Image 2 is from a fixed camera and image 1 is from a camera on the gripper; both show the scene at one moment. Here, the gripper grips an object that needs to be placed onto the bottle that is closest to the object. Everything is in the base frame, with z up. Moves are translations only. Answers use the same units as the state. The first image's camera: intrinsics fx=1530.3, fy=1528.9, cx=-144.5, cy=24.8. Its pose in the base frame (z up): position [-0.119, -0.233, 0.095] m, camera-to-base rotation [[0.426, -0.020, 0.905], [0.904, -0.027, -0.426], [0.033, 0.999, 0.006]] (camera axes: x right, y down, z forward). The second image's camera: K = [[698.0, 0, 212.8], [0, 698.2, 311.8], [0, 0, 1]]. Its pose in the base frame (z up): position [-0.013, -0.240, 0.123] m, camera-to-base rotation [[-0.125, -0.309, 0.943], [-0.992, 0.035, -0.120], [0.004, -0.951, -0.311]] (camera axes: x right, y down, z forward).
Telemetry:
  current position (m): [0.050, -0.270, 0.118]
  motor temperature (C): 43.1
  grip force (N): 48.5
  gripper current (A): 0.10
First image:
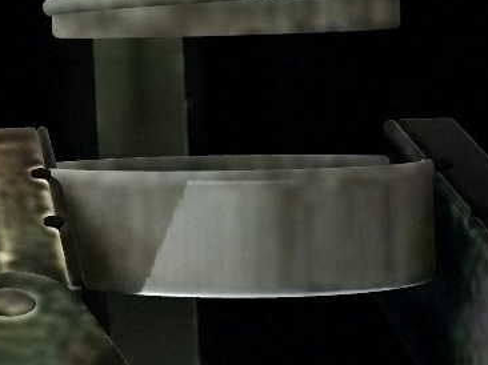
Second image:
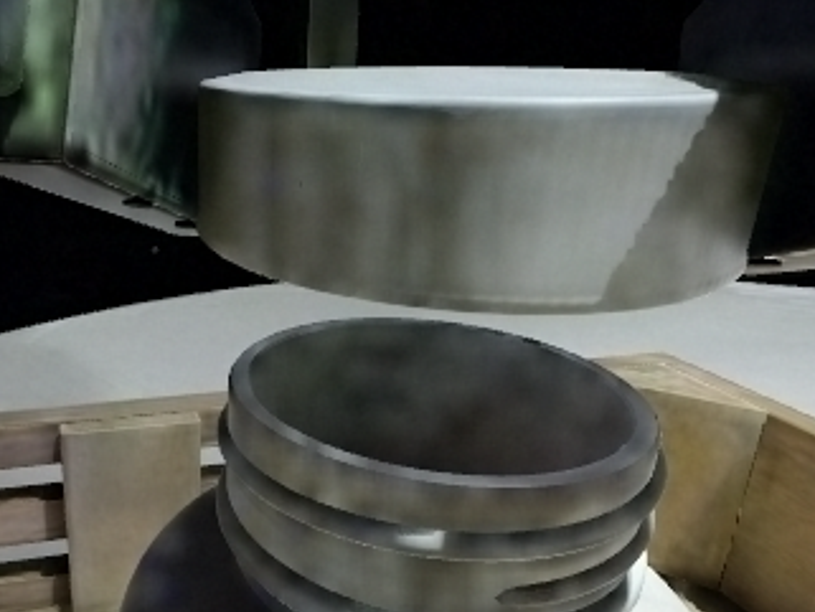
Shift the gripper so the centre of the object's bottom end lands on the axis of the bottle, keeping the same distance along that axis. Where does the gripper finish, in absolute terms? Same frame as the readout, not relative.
[0.050, -0.270, 0.118]
